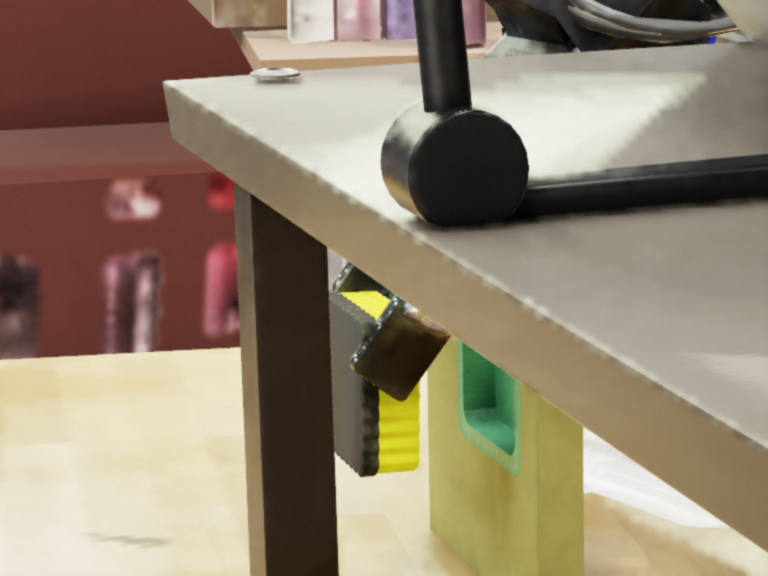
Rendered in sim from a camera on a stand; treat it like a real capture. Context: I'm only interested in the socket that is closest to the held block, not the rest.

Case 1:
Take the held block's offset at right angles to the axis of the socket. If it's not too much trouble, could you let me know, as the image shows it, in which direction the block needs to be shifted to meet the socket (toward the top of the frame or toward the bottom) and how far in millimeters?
Toward the top of the frame, 2.7 mm
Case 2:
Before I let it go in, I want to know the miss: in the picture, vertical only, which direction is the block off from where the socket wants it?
Down
